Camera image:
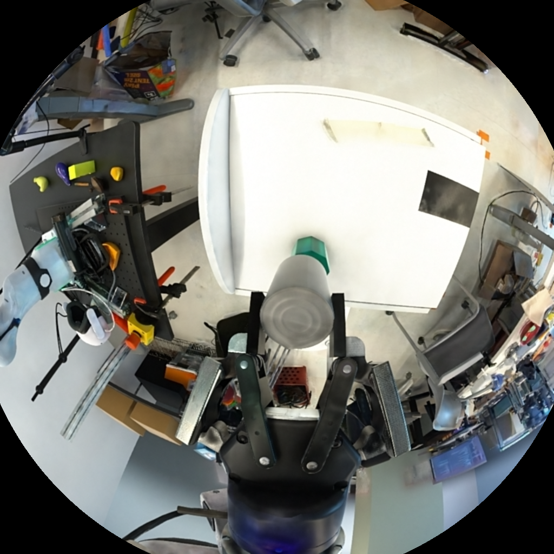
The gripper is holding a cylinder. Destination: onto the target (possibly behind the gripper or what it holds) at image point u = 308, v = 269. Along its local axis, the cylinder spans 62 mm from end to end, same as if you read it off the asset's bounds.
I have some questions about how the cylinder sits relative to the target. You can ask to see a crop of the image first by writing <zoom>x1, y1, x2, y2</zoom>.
<zoom>220, 180, 420, 380</zoom>
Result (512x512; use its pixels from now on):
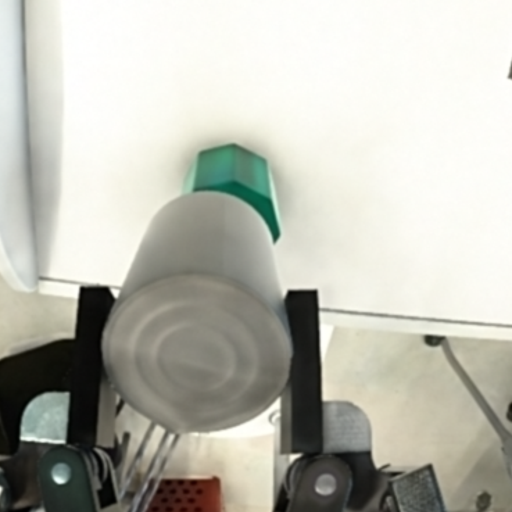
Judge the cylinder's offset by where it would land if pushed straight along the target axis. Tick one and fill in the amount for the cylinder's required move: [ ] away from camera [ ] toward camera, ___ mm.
Away from camera, 8 mm
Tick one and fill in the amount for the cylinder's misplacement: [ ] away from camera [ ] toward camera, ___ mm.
Toward camera, 8 mm
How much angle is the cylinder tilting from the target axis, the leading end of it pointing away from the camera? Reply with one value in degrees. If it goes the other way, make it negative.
9
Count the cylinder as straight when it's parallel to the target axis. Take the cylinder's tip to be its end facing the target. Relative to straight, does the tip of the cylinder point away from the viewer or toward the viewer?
away
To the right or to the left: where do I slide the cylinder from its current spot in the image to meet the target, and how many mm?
To the right, 7 mm
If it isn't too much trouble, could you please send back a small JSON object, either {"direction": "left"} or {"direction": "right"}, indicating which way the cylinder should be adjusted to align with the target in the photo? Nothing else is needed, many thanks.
{"direction": "right"}
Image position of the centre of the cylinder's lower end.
x=207, y=253
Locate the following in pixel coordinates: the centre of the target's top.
x=227, y=230
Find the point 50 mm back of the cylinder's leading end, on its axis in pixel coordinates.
x=198, y=334
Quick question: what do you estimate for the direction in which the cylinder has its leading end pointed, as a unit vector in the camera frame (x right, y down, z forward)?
[0.14, -0.38, 0.91]
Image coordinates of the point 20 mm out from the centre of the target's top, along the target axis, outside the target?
x=226, y=258
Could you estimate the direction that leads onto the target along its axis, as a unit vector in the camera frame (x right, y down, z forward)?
[0.15, -0.52, 0.84]
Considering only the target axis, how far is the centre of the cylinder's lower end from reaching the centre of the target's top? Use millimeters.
31 mm
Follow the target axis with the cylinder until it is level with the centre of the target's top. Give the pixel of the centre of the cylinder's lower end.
x=211, y=209
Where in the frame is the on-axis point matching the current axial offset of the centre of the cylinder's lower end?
x=226, y=276
